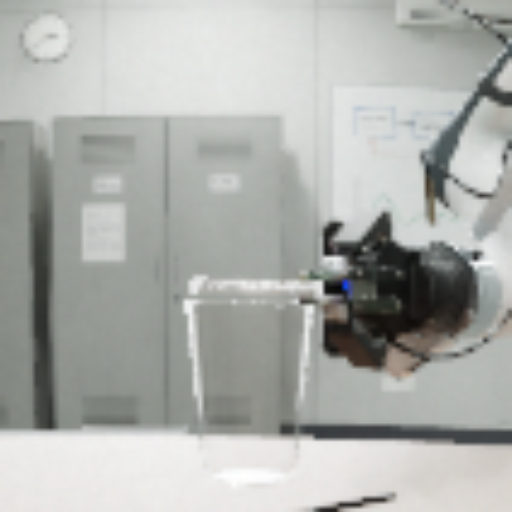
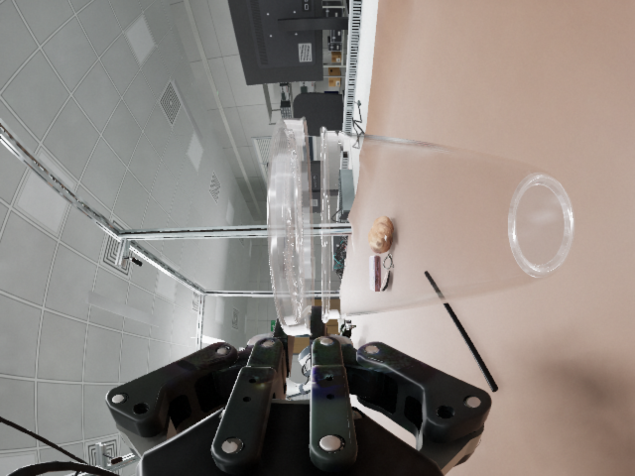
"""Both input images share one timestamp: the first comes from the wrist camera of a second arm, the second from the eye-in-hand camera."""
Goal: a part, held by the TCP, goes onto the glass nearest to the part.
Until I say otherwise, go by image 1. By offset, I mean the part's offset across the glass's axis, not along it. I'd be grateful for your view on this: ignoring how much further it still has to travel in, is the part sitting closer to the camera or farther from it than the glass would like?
farther
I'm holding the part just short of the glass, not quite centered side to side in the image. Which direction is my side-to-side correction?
Leftward.
